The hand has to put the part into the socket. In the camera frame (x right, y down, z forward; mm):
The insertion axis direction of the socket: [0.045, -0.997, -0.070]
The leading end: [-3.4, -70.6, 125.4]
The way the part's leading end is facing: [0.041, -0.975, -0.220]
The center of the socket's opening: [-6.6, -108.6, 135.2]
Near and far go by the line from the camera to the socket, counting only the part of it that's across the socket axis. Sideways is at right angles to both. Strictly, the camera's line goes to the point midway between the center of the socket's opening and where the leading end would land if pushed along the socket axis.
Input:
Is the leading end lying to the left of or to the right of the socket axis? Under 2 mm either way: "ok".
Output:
right

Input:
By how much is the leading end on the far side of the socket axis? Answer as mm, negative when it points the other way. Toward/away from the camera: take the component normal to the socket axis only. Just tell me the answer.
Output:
-12.7

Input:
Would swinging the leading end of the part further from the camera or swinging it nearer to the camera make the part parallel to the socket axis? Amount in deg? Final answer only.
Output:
9° further

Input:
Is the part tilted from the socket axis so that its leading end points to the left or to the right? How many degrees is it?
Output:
1° left
